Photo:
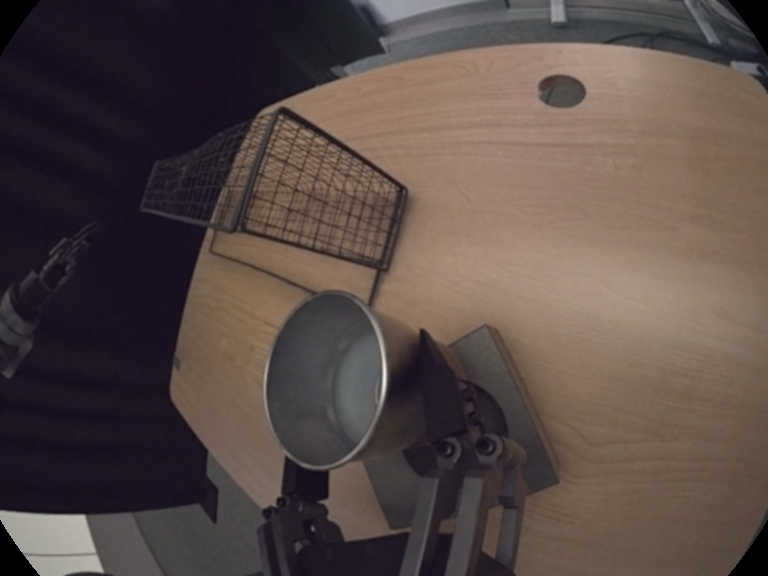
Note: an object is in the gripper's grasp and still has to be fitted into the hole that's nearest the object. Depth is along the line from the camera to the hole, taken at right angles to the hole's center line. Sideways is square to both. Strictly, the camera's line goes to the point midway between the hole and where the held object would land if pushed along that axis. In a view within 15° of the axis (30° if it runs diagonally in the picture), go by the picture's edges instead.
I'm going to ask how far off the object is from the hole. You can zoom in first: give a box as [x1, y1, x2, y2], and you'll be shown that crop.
[210, 200, 580, 570]
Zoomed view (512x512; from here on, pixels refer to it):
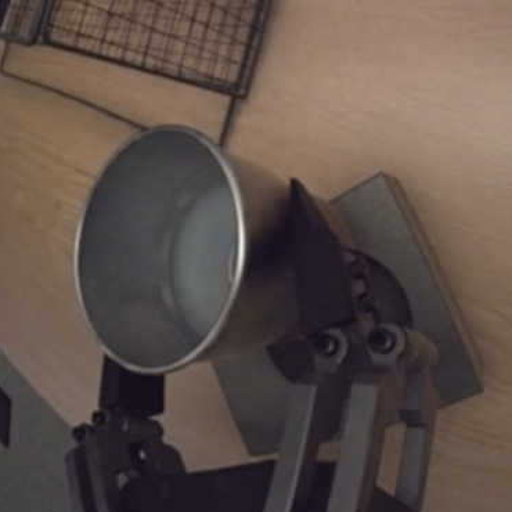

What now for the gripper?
Swing the object's tail end 9° toward the bottom of the picture and 3° nearer to the camera, pivoting on its leading end. Shift the object 33.5 mm toward the bottom of the picture and 7.9 mm nearer to the camera. Then push it straight in.

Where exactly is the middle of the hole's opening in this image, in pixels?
(332, 326)

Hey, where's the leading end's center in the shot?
(286, 265)

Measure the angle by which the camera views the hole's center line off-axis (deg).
23°

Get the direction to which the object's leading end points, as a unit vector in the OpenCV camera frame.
[0.60, 0.32, 0.73]

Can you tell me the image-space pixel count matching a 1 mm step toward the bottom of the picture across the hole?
2.2

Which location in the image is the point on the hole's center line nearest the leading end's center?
(327, 329)

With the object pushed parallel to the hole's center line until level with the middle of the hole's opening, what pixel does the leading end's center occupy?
(292, 264)

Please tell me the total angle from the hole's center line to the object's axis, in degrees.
9°
